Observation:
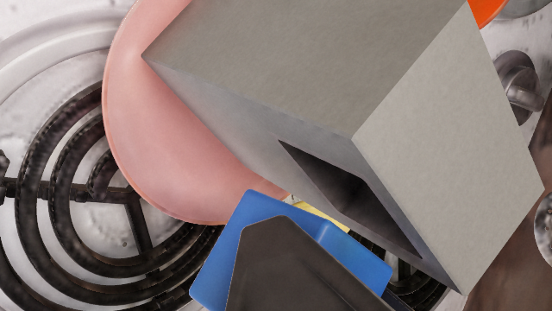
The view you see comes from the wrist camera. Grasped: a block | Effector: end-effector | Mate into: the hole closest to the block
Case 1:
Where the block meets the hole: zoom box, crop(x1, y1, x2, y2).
crop(230, 11, 530, 311)
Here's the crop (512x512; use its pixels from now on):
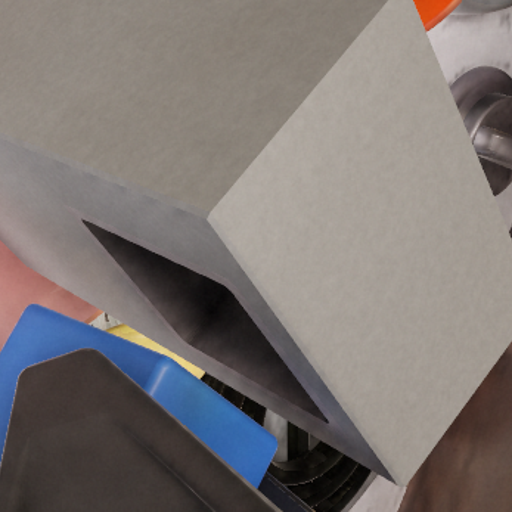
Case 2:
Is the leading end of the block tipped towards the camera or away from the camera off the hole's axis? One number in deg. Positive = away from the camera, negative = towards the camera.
-1
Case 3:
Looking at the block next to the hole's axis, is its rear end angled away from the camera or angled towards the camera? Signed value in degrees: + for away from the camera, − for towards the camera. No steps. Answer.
1
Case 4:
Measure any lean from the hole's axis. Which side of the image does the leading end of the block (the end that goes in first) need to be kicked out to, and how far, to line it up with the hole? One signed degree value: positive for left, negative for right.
-11°
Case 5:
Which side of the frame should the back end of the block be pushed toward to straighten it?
Left
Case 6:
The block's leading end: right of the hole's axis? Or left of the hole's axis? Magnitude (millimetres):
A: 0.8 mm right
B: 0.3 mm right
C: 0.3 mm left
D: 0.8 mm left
D
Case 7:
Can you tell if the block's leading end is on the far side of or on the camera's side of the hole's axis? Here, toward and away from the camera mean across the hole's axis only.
Far side
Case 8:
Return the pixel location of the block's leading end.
(154, 368)
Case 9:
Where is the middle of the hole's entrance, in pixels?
(202, 319)
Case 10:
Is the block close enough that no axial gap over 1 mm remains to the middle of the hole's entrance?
No
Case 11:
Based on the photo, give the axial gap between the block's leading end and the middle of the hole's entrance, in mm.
9.5 mm
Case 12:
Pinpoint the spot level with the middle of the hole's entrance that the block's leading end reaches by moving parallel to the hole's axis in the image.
(196, 318)
